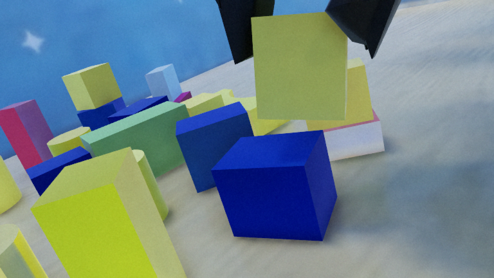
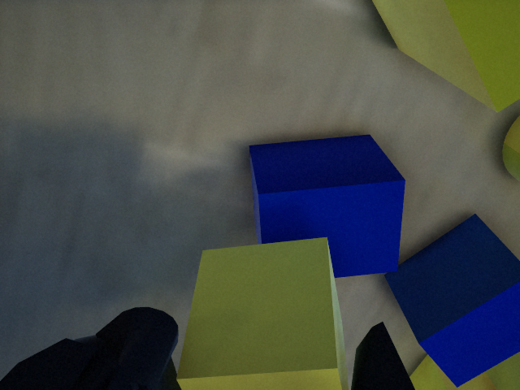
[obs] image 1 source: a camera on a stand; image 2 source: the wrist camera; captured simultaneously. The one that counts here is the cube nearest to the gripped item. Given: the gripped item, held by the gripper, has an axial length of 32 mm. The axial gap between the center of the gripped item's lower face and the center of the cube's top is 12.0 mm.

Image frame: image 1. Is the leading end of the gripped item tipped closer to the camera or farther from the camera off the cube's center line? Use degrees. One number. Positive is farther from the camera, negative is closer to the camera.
-4

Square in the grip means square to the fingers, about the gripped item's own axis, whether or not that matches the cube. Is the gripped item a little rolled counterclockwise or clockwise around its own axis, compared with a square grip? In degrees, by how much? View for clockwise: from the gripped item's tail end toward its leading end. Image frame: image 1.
6 deg counterclockwise

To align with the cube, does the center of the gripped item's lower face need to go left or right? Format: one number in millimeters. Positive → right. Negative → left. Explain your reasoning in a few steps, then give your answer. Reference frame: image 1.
Leading end at (305, 109), cube at (267, 149)
Gap along the axis ≈ 12.0 mm
Pushed straight on, it lands at (312, 140)
Its miss has a component of 45.5 px right
Scale that way ≈ 2.76 px/mm
Offset = 45.5 / 2.76 = 16.5 mm
=> -16.5

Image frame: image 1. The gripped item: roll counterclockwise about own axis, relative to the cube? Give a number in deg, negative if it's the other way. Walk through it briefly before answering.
Across its leading end, its midline runs from (267, 109) to (346, 109)
Matched to the cube, that would run from (268, 107) to (345, 111)
So it's rolled about 9° counterclockwise
=> 9

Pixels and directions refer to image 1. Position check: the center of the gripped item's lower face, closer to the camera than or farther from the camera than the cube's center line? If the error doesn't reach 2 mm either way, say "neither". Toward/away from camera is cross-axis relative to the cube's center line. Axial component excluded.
neither

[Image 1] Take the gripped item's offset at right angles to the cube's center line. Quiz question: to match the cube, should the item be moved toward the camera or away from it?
Away from it

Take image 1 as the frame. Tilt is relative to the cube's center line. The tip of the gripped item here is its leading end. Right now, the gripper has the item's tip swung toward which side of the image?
Left

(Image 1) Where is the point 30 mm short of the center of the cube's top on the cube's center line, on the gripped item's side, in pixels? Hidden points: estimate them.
(245, 71)

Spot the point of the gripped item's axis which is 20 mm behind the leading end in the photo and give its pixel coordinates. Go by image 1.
(304, 50)

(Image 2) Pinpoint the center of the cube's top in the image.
(331, 235)

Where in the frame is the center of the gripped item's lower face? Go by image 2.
(275, 288)

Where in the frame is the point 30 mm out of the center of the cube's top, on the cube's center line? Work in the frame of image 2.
(365, 317)

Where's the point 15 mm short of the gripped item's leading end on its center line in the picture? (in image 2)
(273, 342)

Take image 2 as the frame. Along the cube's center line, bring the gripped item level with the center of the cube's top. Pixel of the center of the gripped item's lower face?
(270, 258)
